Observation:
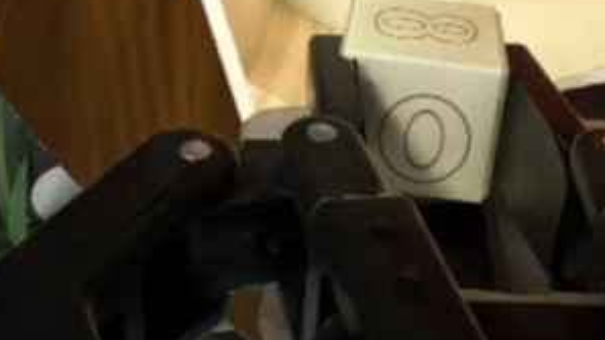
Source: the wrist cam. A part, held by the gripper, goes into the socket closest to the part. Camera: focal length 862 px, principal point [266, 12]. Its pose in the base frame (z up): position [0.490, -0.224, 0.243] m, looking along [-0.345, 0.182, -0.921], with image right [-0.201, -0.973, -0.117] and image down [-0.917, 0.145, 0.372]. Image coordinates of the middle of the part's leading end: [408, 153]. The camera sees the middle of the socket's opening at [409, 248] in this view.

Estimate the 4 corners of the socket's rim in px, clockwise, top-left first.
[336, 213], [481, 198], [498, 291], [328, 305]
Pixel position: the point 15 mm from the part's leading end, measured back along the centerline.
[418, 91]
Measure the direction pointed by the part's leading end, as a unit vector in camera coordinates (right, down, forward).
[-0.05, 0.90, 0.43]
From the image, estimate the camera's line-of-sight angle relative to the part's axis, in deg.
56
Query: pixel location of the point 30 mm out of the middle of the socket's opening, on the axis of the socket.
[388, 128]
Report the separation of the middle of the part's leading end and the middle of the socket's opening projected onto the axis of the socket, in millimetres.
24
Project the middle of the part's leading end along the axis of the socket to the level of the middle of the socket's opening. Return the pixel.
[424, 248]
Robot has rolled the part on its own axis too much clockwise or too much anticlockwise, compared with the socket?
clockwise
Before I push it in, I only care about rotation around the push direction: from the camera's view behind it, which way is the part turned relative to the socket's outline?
Clockwise
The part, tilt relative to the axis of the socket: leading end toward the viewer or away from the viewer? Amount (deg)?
4 degrees away
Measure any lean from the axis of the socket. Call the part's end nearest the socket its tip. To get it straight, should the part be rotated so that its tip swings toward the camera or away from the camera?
Toward the camera
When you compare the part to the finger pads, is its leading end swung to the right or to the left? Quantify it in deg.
0 degrees
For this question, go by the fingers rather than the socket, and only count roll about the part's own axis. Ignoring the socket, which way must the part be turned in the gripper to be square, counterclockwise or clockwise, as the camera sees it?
It must be turned counterclockwise in the gripper.
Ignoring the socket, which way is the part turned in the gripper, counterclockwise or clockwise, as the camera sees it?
It's turned clockwise in the gripper.
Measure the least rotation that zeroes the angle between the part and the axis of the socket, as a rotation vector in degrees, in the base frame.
[0, 3, 15]
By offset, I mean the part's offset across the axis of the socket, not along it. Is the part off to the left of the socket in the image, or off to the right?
It's off to the right.
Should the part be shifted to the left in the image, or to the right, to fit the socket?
It should be shifted to the left.
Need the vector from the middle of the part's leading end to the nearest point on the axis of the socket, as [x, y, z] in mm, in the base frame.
[0.0, 3.2, -0.3]
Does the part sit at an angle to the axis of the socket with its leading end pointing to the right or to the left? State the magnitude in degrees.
15 degrees left
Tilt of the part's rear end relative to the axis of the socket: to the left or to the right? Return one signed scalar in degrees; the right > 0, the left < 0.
15
